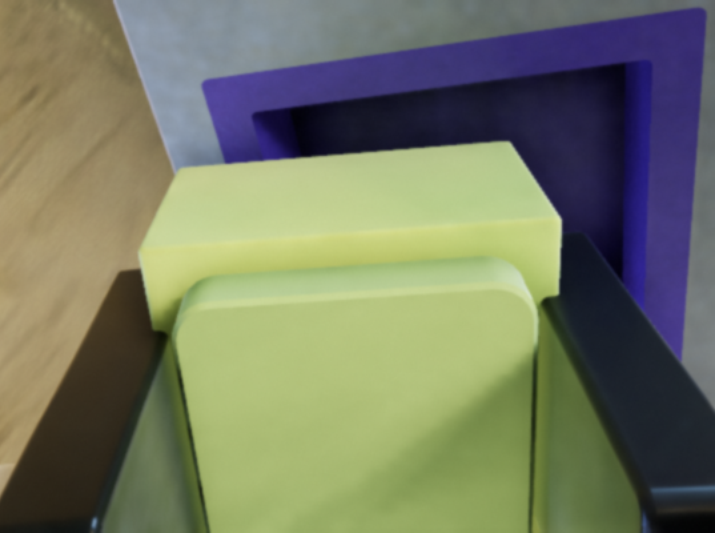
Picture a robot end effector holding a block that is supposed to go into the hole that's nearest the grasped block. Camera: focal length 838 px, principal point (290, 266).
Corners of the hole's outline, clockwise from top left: (250, 112), (652, 58), (642, 361), (324, 377)
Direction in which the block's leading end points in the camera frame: [0.04, -0.43, 0.90]
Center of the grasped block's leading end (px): (352, 301)
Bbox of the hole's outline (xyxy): [250, 58, 652, 377]
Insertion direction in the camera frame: [0.15, -0.62, 0.77]
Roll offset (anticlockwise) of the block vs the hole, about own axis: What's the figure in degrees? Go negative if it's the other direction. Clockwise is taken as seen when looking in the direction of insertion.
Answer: -6
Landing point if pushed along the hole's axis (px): (357, 266)
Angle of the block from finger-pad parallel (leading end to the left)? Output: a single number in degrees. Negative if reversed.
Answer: 0
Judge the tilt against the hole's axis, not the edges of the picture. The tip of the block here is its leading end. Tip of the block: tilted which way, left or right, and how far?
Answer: 7° to the left
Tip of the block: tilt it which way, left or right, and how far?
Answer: 7° to the right
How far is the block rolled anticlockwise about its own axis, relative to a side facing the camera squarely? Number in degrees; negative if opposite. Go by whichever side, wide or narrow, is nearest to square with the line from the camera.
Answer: 1
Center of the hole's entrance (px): (459, 245)
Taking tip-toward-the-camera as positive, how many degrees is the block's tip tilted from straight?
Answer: -13 degrees
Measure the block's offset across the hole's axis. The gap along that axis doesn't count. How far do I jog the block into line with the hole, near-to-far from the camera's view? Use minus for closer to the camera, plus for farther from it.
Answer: -4 mm
